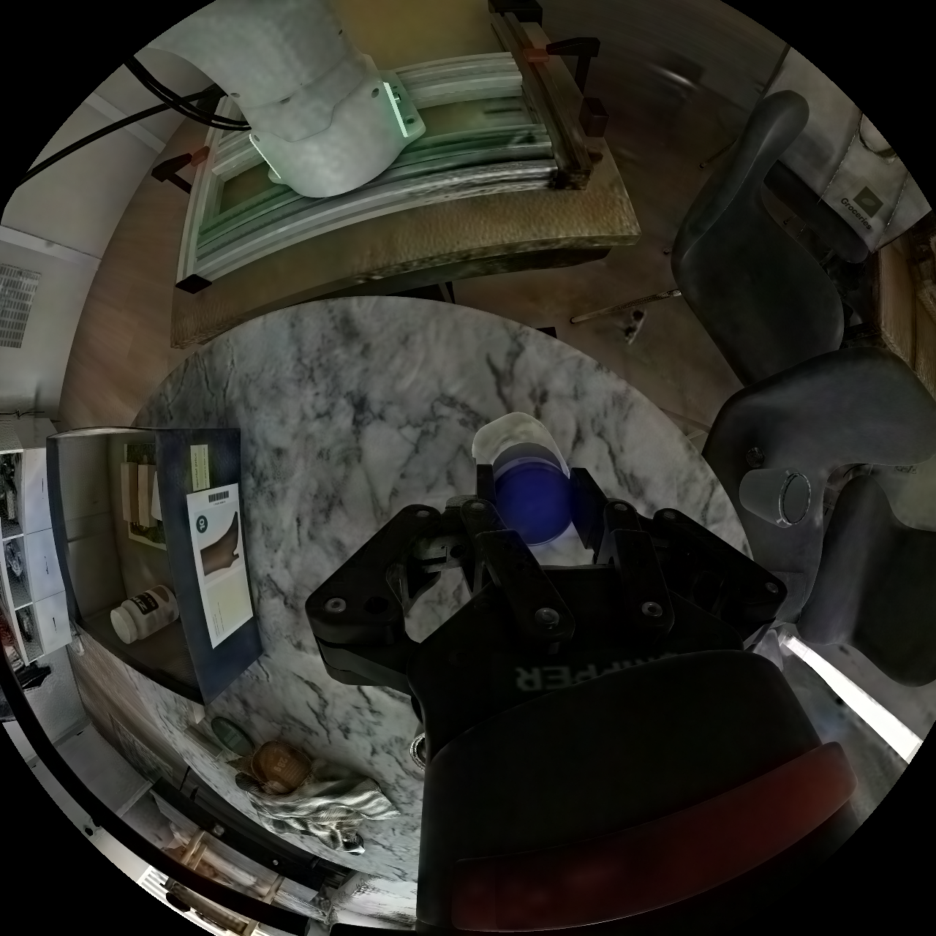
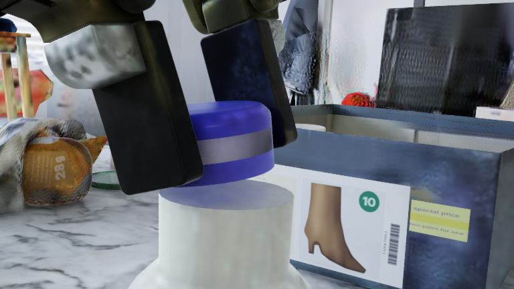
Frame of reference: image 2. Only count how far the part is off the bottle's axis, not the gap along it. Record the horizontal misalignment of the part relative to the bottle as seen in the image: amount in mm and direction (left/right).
6.6 mm left
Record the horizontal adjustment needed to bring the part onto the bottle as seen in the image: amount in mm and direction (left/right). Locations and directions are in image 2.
6.6 mm right
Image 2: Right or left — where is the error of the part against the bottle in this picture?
Left
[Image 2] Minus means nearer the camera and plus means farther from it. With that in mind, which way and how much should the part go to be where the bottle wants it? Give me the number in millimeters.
-4.2 mm
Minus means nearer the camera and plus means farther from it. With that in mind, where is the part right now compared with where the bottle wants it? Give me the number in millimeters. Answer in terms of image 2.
+4.2 mm
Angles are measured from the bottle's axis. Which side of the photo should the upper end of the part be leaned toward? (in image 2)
The right.
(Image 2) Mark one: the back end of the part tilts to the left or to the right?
left
